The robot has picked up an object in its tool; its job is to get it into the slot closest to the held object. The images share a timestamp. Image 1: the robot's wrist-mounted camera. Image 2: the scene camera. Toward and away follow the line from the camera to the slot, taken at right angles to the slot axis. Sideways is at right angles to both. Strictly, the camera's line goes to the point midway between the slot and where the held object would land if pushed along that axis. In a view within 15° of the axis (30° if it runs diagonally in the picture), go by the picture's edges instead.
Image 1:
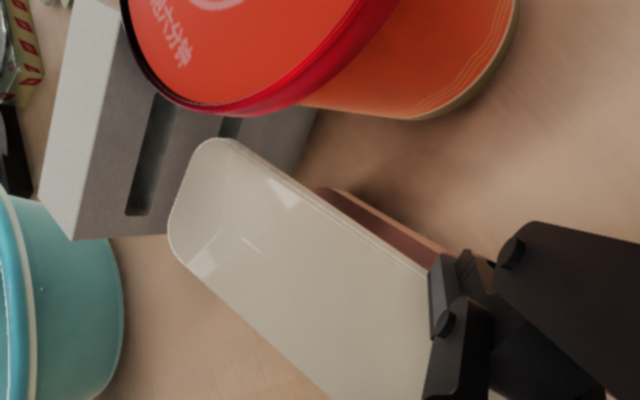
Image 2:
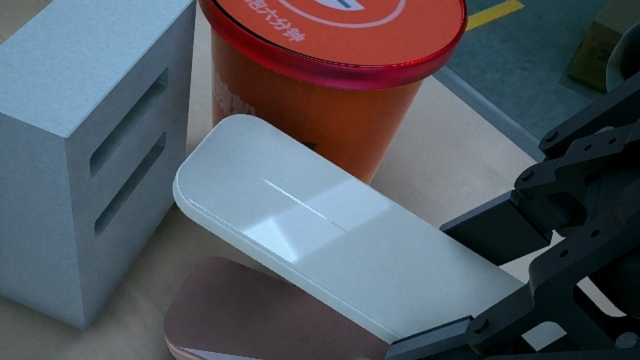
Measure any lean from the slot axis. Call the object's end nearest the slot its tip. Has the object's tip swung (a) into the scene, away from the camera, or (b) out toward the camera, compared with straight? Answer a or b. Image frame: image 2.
b
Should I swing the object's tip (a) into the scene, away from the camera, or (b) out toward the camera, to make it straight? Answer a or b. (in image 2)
a
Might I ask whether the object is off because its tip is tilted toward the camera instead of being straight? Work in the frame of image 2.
Yes
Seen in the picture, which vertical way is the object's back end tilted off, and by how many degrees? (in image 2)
Down, 10.6°
